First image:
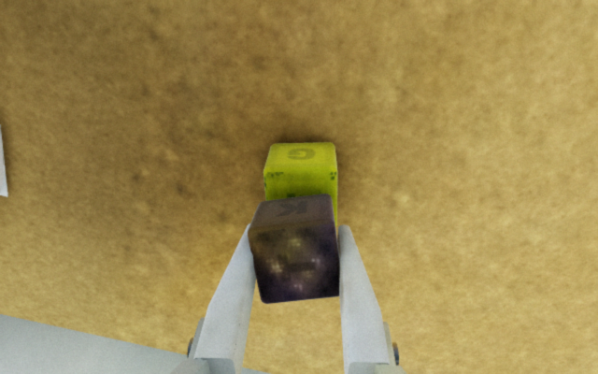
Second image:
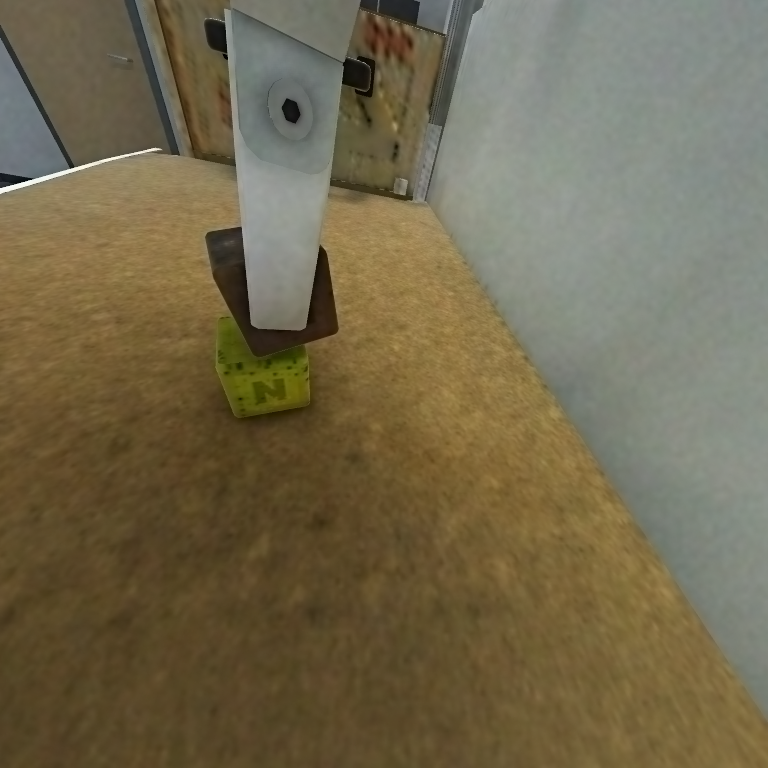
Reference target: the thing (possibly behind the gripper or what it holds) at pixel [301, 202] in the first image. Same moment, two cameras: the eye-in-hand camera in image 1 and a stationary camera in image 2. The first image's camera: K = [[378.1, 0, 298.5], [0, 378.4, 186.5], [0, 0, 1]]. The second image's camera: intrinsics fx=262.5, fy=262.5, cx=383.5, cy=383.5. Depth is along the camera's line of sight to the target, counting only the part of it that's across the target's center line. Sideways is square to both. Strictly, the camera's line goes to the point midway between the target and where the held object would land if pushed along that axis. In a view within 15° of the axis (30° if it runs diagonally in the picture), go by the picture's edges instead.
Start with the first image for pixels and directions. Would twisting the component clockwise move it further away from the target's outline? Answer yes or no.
No
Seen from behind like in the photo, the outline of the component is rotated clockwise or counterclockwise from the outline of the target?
counterclockwise
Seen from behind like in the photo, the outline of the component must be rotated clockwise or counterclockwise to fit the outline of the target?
clockwise
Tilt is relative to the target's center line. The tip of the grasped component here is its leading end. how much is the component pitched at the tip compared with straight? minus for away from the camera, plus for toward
-10°
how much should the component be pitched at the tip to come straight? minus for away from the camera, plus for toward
+10°
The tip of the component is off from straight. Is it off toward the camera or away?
away
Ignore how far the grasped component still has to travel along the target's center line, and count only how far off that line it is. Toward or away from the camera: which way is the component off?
Away from the camera
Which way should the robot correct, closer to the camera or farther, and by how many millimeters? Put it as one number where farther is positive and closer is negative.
-13 mm
